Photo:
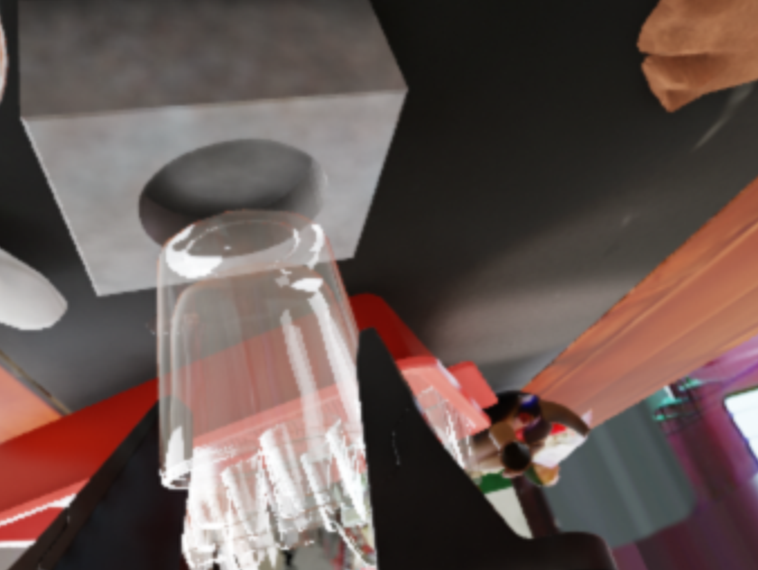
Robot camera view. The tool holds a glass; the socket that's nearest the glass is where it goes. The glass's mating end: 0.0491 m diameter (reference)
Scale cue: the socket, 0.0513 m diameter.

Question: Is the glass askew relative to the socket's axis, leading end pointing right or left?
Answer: Right
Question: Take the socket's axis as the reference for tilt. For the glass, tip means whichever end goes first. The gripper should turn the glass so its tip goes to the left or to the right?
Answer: So the tip goes to the left.
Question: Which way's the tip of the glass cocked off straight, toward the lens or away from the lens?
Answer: Toward
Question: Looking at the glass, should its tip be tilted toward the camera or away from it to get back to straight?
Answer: away
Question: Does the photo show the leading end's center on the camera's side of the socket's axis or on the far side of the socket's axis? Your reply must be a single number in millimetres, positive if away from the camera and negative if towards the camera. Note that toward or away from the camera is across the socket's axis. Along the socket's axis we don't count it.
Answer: 8.5
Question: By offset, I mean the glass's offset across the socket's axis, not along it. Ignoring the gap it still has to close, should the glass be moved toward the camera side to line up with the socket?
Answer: Yes
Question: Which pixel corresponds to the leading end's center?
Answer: [241, 247]
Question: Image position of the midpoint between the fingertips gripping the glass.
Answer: [275, 368]
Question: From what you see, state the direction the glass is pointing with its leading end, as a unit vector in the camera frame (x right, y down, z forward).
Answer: [-0.23, -0.90, 0.37]
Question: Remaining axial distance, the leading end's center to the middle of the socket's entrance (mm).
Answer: 8.0 mm
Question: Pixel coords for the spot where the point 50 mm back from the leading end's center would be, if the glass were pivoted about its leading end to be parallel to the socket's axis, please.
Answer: [280, 421]
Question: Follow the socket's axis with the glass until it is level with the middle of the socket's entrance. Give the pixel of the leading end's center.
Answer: [236, 224]
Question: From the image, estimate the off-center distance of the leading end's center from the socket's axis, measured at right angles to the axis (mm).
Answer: 8.6 mm
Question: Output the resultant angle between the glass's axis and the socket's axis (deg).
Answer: 5.4°
